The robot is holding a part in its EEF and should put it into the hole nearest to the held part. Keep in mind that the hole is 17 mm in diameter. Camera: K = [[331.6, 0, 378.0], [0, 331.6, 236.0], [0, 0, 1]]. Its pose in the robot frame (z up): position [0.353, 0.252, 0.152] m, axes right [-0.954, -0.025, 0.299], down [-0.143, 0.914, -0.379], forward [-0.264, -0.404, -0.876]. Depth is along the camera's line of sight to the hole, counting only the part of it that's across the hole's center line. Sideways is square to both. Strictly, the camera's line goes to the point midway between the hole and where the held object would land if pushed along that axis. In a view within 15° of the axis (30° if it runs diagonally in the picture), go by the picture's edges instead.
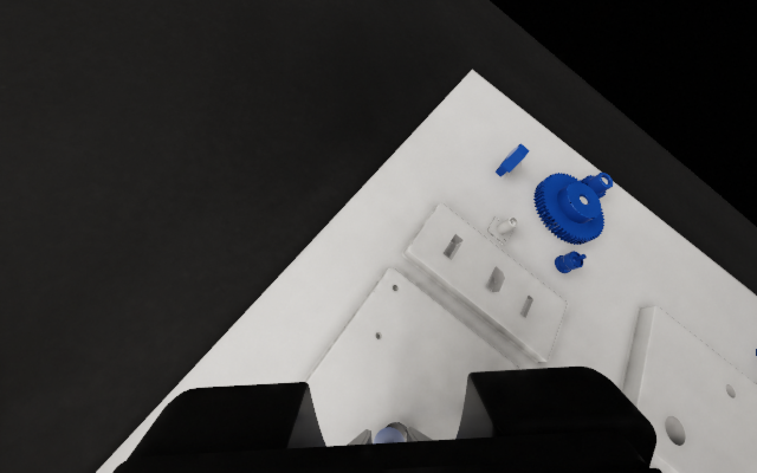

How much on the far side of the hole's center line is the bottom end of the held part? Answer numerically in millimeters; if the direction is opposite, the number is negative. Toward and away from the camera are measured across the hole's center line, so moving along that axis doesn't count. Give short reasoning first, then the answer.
Leading end at [389, 445], hole at [396, 441]
Gap along the axis ≈ 4.5 mm
Pushed straight in, it lands at [386, 443]
Its miss has a component of 8.5 px closer to the camera
Scale that way ≈ 1.9 px/mm
Offset = 8.5 / 1.9 = 4.5 mm
Answer: -4.5
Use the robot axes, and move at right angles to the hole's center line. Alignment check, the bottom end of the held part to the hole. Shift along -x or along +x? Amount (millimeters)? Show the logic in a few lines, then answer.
Move down in the image ≈ -2.8 mm, along [0.39, 0.92, 0.00]
Move farther from the camera ≈ 4.5 mm, along [-0.92, 0.39, 0.00]
x: -2.8 × 0.39 + 4.5 × -0.92 = -5.2 mm
Answer: 5.2 mm -x
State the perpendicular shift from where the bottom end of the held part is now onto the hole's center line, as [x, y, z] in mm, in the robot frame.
[-5.2, -0.9, 0.0]
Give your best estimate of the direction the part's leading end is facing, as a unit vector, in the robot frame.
[-0.31, -0.06, -0.95]
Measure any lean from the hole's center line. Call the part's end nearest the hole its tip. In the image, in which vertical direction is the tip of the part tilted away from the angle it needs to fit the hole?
Up
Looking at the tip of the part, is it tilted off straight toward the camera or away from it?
Away
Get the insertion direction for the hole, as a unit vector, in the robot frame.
[0.00, 0.00, -1.00]
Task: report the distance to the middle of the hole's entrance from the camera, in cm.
20.0 cm
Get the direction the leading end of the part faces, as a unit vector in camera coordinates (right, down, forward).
[0.01, 0.35, 0.94]
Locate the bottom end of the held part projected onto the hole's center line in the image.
[399, 443]
